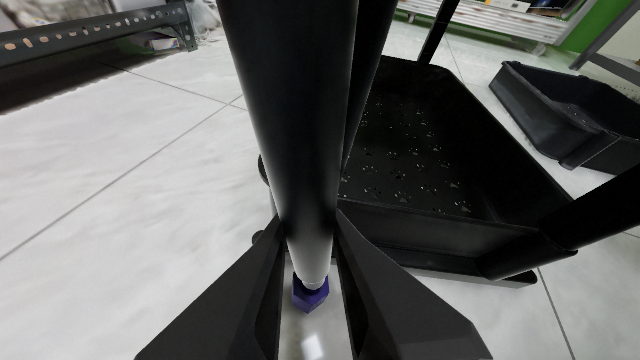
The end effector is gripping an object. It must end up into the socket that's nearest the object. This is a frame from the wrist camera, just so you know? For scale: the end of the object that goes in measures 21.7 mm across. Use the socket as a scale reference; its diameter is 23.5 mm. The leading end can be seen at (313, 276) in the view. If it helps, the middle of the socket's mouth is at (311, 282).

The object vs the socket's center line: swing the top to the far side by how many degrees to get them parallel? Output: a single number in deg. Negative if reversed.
4
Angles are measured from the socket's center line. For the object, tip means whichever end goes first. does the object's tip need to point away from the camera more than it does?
no
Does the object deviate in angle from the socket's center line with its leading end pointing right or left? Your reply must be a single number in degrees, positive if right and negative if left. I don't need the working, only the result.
7
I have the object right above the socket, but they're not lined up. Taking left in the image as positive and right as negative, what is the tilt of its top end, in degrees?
7°
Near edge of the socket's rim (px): (306, 294)
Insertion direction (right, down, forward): [-0.13, 0.66, 0.73]
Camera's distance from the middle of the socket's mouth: 22.3 cm
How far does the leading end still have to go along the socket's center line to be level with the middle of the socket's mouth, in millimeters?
Can't tell exactly from this far: roughly 0 to 23 mm. A closer look would help.
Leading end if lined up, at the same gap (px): (312, 276)
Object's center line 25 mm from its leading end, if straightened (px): (316, 267)
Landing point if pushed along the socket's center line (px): (311, 282)
